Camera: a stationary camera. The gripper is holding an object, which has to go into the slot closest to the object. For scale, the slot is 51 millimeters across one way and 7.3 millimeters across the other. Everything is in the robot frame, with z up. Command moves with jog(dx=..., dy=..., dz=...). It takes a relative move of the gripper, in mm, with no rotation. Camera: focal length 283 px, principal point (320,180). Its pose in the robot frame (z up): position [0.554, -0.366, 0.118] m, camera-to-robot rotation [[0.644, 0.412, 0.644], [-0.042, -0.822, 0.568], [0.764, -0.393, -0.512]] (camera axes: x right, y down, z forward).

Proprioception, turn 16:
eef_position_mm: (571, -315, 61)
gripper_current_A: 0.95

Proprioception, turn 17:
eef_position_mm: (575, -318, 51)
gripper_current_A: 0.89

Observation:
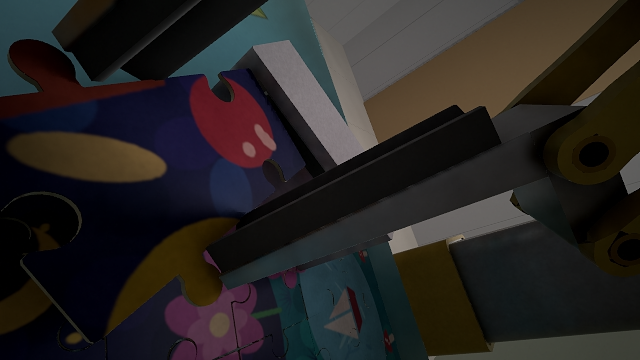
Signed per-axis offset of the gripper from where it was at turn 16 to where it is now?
(4, -3, -10)

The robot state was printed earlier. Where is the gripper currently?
(575, -318, 51)

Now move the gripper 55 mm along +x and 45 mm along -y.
jog(dx=55, dy=-45, dz=0)
